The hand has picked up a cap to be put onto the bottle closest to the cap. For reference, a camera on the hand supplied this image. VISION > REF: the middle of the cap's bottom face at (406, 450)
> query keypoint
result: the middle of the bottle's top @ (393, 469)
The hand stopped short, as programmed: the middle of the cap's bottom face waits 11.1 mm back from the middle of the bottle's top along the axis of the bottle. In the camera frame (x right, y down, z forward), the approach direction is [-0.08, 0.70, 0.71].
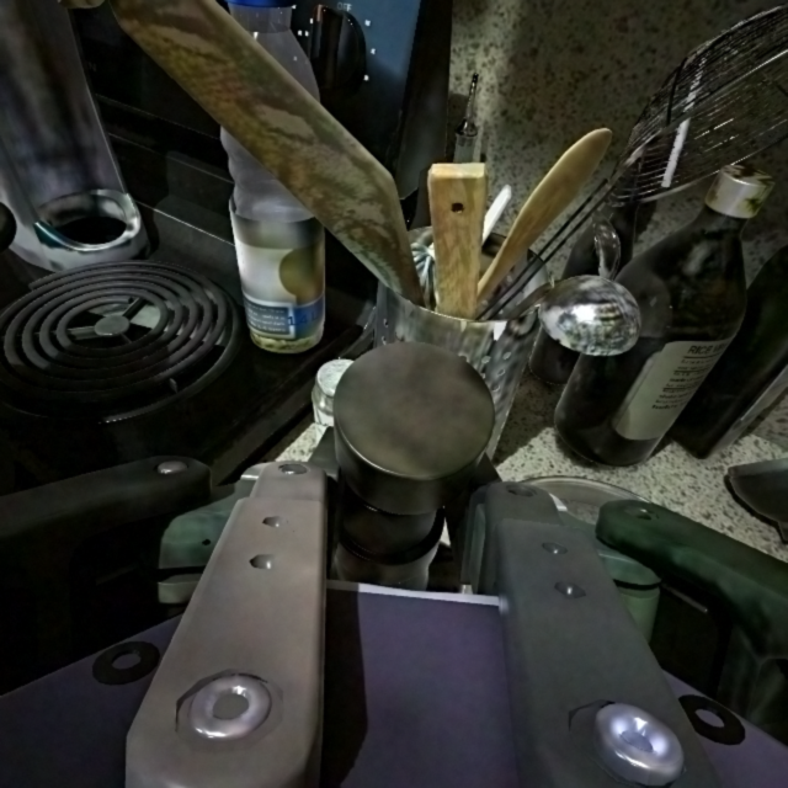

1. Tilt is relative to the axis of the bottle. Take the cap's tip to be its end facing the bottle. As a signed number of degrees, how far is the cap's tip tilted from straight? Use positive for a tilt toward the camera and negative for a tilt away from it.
-11°
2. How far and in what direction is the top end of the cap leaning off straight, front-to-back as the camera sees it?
11° toward the camera
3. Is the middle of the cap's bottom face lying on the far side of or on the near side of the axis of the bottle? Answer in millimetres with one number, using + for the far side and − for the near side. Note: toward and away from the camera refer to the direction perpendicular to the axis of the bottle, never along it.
-2.7
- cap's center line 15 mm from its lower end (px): (412, 414)
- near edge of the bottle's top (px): (386, 515)
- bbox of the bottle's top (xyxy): [341, 429, 444, 514]
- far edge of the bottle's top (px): (399, 429)
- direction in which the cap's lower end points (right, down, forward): [-0.06, 0.55, 0.83]
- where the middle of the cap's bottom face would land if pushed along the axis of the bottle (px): (401, 480)
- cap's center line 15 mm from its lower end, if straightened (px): (413, 402)
